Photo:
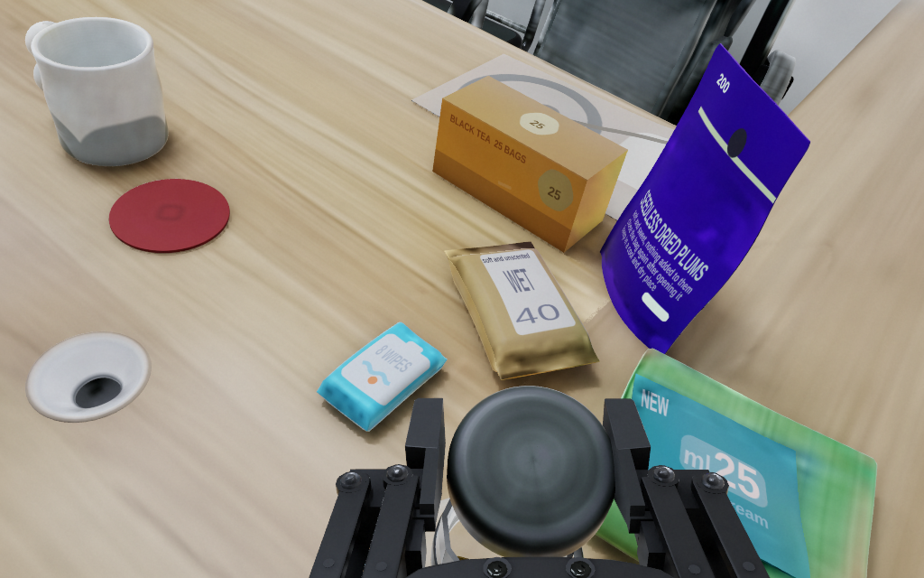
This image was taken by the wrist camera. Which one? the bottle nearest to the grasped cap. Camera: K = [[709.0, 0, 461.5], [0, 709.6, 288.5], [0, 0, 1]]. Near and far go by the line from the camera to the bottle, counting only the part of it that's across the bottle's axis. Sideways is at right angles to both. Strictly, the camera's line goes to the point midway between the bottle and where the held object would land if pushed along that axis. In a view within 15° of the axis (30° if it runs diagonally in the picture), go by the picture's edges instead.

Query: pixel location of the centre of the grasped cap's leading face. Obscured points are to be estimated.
(529, 476)
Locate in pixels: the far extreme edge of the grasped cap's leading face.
(556, 406)
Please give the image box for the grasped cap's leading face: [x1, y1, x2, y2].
[446, 400, 611, 563]
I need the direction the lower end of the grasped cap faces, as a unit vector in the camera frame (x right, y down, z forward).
[0.00, 0.53, 0.84]
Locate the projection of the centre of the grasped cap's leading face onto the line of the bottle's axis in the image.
(520, 501)
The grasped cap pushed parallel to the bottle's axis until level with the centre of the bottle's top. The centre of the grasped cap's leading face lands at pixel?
(518, 504)
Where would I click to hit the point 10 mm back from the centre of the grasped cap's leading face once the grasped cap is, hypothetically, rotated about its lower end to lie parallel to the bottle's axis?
(537, 455)
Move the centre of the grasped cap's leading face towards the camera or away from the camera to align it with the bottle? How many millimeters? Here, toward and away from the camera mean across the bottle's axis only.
7.4 mm towards
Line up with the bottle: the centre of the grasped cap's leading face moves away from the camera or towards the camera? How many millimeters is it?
7.4 mm towards
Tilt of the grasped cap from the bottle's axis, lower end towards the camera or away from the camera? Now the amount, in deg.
14.9° away
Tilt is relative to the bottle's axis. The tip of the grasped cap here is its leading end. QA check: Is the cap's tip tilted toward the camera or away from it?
The tip is tilted 14.9° away from the camera.
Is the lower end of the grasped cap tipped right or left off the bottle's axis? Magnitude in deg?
2.2° right
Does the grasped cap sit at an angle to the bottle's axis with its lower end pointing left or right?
Right
